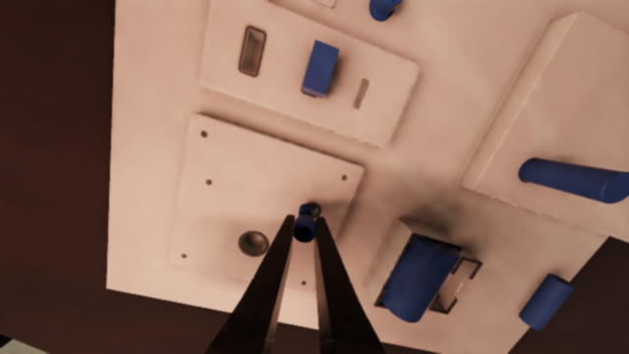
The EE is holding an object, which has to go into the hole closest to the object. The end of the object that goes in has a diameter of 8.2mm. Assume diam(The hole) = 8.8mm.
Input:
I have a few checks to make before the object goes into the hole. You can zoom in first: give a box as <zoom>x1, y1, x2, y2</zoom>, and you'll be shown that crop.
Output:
<zoom>250, 170, 350, 270</zoom>
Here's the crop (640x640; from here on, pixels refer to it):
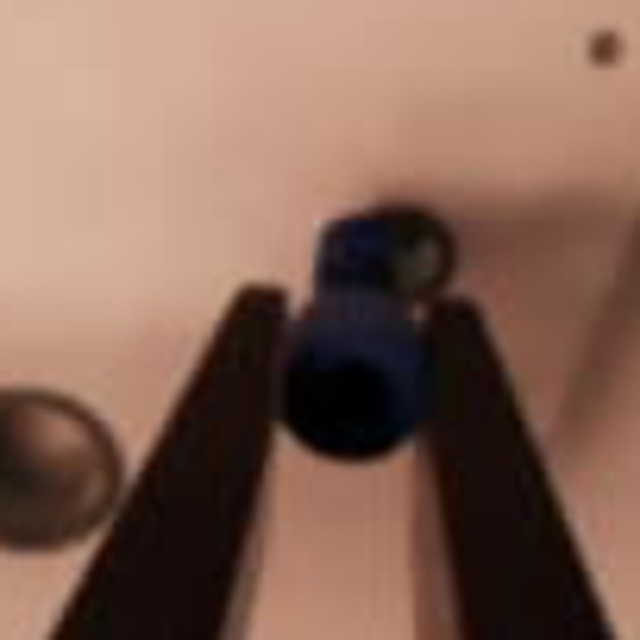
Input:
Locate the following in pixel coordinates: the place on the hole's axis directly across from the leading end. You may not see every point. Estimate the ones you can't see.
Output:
(398, 270)
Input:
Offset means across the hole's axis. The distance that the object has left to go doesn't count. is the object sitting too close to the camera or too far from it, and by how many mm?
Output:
too close to the camera, 3 mm
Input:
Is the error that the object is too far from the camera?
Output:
No
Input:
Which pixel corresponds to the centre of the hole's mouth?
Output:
(398, 258)
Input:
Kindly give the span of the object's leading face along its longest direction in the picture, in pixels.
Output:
78 px
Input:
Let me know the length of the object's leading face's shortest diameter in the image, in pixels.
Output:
71 px
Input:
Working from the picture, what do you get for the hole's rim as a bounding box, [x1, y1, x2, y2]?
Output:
[357, 221, 438, 295]
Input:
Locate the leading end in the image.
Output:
(354, 249)
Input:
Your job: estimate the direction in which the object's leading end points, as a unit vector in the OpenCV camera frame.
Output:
[-0.04, -0.29, 0.96]
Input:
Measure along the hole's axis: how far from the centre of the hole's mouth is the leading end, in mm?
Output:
3 mm
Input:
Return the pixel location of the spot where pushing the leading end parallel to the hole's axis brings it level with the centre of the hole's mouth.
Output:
(354, 238)
